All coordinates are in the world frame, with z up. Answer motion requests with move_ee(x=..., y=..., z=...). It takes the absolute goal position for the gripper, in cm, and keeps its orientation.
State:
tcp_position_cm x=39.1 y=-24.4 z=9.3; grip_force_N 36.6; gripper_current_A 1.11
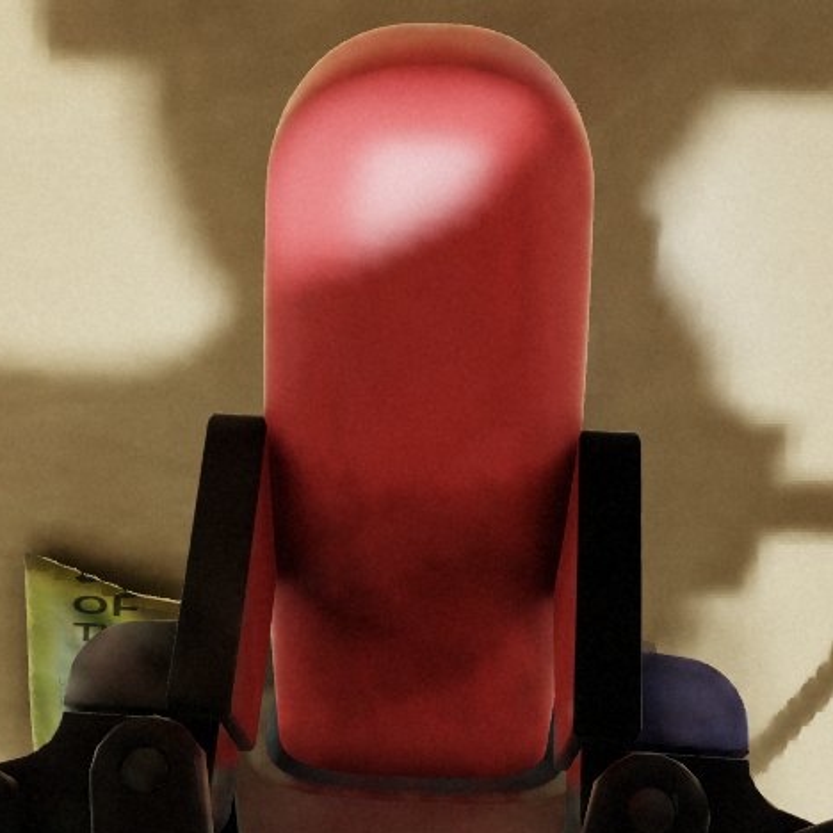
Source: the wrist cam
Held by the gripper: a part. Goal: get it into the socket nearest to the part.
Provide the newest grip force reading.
36.6 N

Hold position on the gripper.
move_ee(x=39.1, y=-24.4, z=9.3)
